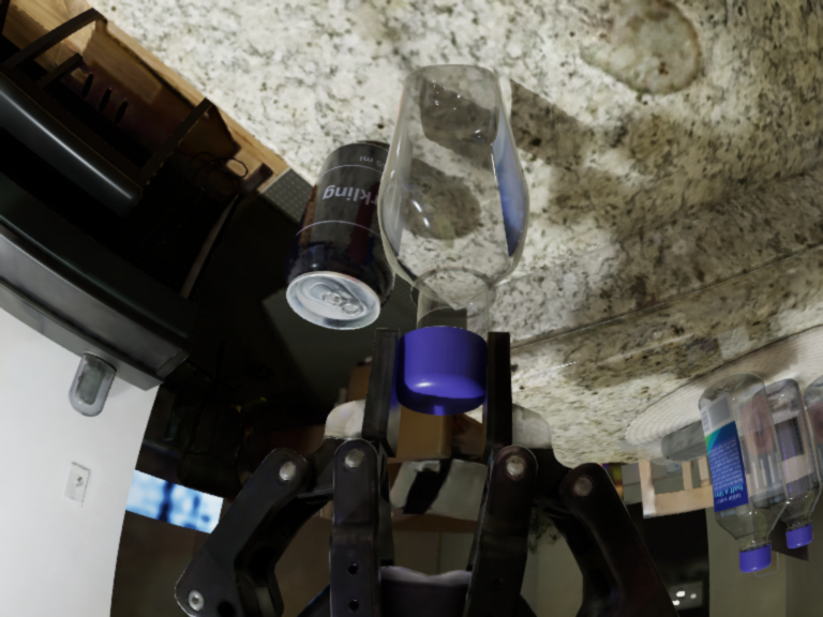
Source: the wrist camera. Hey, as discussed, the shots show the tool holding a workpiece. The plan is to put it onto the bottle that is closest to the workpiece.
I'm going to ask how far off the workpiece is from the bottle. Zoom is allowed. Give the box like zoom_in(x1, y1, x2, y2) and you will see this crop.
zoom_in(370, 250, 540, 420)
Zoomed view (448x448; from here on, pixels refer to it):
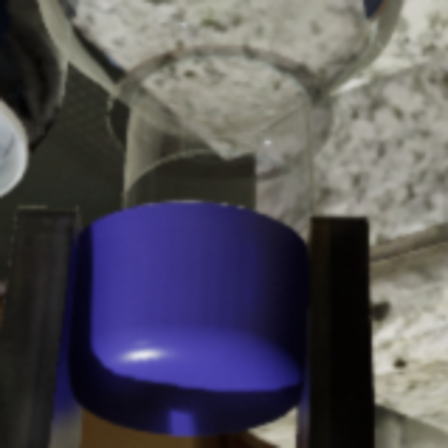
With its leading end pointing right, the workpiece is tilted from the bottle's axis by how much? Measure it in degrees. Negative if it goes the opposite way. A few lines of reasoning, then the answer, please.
Leading end at (190, 260)
20 mm back along its center line: (186, 406)
If it were straight, that would be at (184, 405)
The difference has a component of 1.8 px right
At about 8.29 px/mm, that's 1.8 / 8.29 = 0.2 mm
Its tail end leans asin(0.2 / 20) = 1° that way, so its leading end points left
Answer: -1
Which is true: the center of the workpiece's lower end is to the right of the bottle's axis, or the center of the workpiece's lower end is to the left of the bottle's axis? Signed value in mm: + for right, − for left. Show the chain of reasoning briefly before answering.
Leading end at (190, 260), bottle at (219, 209)
Gap along the axis ≈ 6.6 mm
Pushed straight on, it lands at (191, 216)
Its miss has a component of 27.8 px left
Scale that way ≈ 7.58 px/mm
Offset = 27.8 / 7.58 = 3.7 mm
Answer: -3.7
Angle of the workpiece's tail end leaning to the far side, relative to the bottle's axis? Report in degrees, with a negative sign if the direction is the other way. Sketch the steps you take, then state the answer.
If it were straight, the workpiece would be seen about 62° from end-on
It's seen about 63° from end-on
Its tail end leans 63 - 62 = 1° to the far side, so its leading end points to the near side
Answer: 1
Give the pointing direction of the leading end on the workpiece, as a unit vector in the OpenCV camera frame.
[0.06, -0.84, 0.55]
